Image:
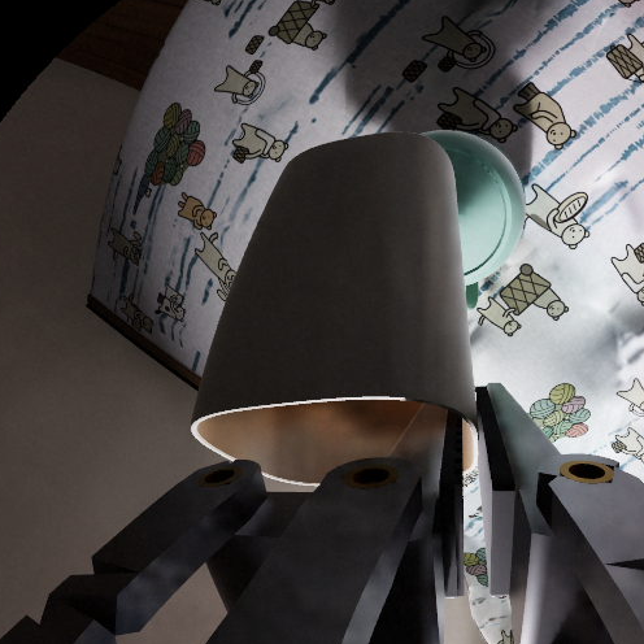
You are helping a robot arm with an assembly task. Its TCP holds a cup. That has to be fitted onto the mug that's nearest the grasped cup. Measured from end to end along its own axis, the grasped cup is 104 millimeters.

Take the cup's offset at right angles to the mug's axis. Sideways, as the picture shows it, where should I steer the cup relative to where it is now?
Further right
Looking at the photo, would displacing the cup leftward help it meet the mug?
No
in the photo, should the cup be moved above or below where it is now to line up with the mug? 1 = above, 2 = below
2
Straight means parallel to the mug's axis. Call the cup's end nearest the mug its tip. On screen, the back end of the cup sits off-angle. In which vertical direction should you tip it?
Up
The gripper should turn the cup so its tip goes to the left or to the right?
So the tip goes to the right.
